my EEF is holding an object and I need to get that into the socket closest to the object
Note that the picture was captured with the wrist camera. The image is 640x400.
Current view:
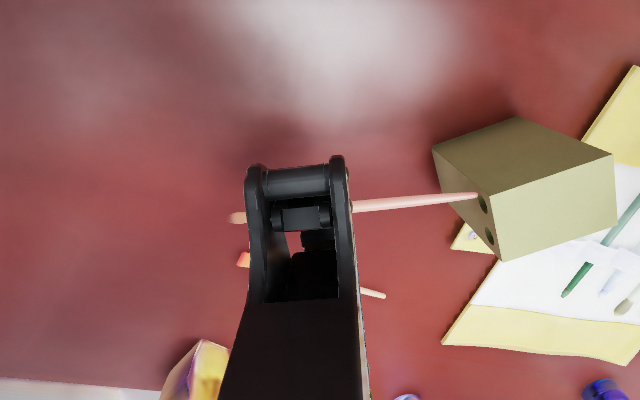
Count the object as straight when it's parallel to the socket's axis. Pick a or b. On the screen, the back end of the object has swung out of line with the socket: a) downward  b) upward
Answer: b
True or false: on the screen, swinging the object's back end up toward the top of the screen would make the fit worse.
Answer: True
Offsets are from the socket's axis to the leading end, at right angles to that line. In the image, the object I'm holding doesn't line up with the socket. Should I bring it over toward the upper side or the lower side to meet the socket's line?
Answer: lower
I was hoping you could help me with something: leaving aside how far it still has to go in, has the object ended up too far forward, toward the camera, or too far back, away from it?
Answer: forward
